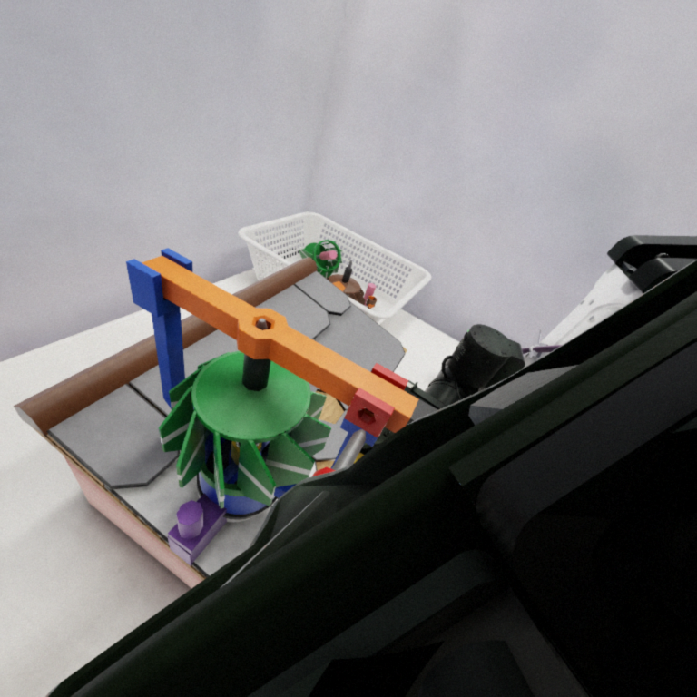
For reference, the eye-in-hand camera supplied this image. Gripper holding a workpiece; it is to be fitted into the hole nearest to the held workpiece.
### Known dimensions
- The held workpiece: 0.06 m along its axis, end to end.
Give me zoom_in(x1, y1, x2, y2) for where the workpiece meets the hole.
zoom_in(300, 380, 420, 500)
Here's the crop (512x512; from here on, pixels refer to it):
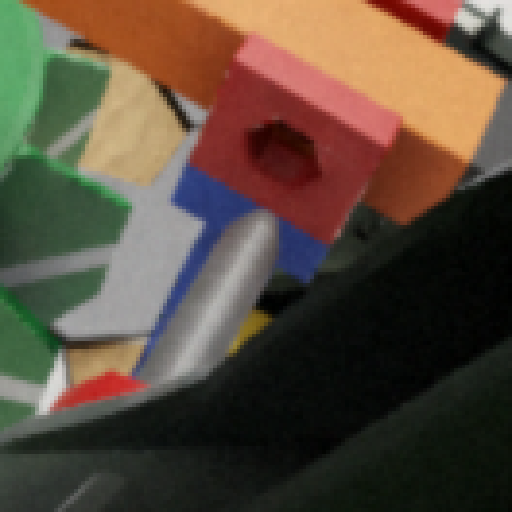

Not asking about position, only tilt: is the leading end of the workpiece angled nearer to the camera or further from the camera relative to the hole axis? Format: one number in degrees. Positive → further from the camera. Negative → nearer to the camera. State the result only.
11

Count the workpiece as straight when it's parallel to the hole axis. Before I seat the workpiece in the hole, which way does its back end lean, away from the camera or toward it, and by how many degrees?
Toward the camera, by 11 degrees.

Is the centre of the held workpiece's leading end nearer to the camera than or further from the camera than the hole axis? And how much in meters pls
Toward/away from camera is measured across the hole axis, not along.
Further, 0.0030 m

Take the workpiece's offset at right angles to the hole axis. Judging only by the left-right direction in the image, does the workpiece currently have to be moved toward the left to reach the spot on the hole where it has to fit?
Yes

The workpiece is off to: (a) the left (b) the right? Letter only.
b
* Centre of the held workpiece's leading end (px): [264, 222]
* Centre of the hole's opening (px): [282, 154]
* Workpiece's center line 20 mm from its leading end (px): [191, 349]
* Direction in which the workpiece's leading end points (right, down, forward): [0.36, -0.36, 0.86]
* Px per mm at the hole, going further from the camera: 6.3
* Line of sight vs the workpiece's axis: 41°
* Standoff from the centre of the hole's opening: 0.0064 m
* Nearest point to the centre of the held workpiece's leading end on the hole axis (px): [257, 196]
